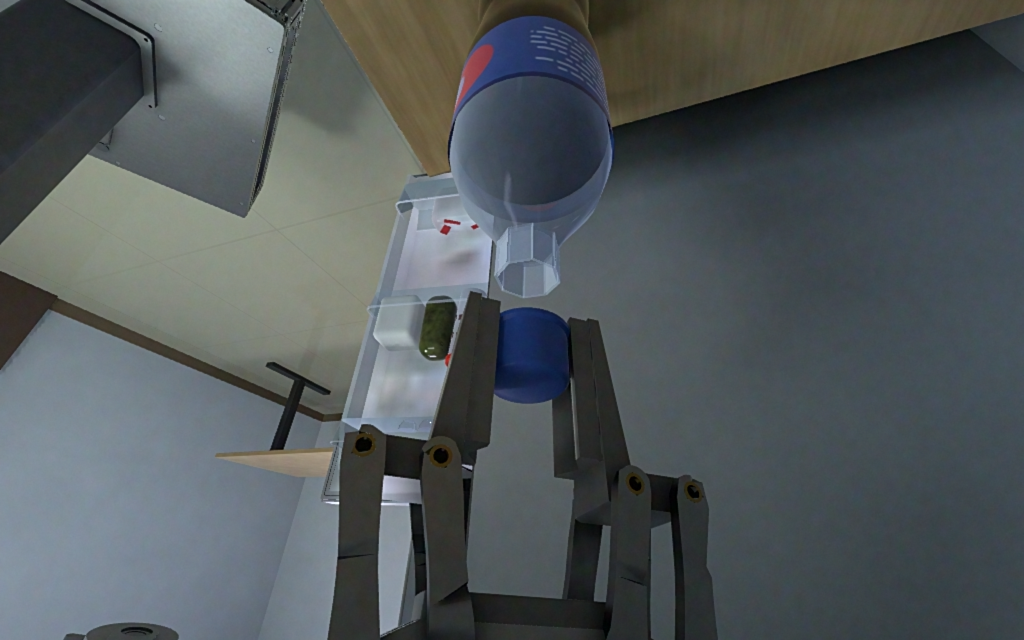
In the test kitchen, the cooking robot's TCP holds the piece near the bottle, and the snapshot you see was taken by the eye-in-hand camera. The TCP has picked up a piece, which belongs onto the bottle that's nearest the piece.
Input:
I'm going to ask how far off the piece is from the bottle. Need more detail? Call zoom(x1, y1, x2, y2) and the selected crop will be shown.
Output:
zoom(380, 230, 620, 470)
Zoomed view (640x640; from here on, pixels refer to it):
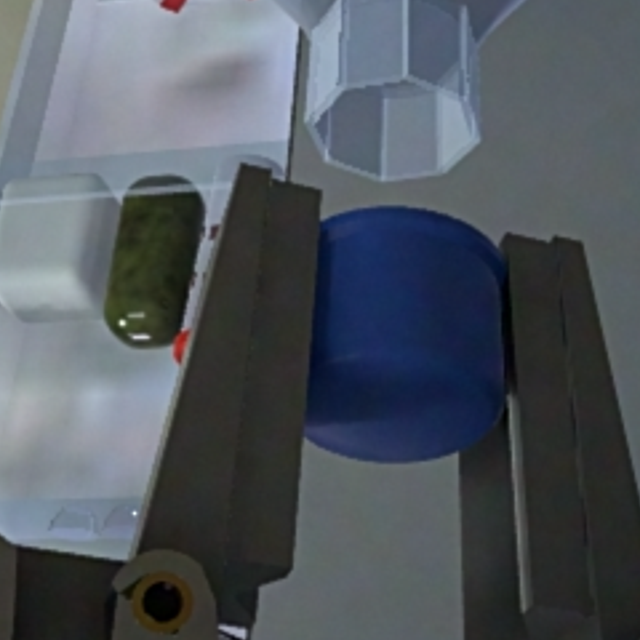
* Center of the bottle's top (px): (393, 132)
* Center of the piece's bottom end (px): (392, 280)
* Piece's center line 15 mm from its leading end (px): (391, 366)
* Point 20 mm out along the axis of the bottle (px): (391, 240)
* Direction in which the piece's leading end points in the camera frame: [0.04, -0.78, 0.63]
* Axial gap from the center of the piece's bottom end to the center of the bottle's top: 24.6 mm
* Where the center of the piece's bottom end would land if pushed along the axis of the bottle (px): (395, 147)
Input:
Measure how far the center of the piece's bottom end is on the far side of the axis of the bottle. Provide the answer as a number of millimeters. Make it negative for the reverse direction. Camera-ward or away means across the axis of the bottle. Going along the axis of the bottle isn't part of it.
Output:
+3.9
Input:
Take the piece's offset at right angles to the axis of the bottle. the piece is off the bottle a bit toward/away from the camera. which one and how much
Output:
away, 3.9 mm
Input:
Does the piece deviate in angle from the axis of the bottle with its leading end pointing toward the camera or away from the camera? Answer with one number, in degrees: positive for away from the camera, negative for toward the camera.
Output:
+8
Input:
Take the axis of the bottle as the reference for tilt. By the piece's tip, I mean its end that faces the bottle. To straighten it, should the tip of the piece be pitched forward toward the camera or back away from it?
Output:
The tip should be pitched forward toward the camera.
